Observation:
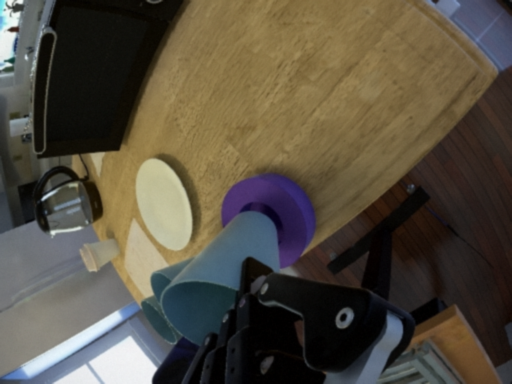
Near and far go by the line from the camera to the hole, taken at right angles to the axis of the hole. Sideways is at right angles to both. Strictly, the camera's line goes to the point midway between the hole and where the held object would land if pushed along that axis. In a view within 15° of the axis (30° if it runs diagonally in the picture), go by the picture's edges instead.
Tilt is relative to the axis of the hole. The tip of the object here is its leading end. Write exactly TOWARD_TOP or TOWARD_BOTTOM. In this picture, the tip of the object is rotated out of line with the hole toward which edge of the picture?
TOWARD_TOP

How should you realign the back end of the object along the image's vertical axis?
Tilt it up

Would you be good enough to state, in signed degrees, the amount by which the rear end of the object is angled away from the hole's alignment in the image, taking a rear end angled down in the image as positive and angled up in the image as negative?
+18°

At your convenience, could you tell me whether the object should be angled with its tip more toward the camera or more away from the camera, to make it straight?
Toward
